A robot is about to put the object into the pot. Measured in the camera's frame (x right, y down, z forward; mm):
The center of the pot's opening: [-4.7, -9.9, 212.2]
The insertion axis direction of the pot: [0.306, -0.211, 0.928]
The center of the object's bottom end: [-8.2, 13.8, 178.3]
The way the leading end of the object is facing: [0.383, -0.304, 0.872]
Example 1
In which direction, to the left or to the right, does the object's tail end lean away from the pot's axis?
left

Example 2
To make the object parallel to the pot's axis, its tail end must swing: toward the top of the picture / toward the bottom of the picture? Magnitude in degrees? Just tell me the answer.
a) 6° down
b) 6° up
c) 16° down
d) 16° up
b

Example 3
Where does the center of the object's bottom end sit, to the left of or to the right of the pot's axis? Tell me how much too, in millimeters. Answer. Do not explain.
right, 8 mm

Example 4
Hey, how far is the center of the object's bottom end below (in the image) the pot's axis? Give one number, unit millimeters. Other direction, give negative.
16
